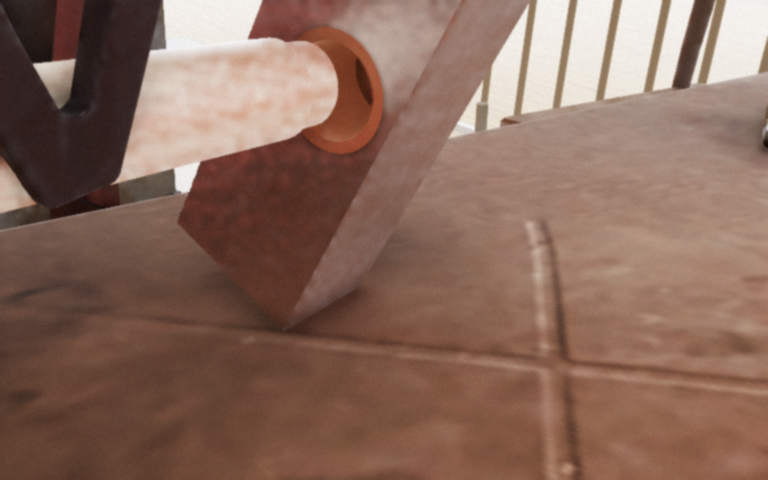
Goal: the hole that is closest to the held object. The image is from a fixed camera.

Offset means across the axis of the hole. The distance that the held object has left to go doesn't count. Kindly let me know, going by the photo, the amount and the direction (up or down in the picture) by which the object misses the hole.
Up, 3.3 mm
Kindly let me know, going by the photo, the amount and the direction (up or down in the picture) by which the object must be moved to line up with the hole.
Down, 3.3 mm
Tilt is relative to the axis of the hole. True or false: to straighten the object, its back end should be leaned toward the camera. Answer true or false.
true
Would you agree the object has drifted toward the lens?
Yes
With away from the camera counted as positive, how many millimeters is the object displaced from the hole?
-1.2 mm
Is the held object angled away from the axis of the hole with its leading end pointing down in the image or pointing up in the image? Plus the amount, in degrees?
Down, 4°
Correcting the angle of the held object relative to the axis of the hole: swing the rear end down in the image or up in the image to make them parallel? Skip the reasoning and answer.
Down
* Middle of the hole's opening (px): (331, 91)
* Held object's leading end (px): (308, 83)
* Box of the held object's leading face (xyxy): [278, 40, 340, 124]
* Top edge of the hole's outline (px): (316, 41)
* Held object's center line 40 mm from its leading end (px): (166, 109)
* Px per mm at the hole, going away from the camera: 3.2
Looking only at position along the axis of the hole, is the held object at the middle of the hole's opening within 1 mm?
No
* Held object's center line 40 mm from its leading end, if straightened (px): (175, 120)
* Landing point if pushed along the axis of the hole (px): (330, 76)
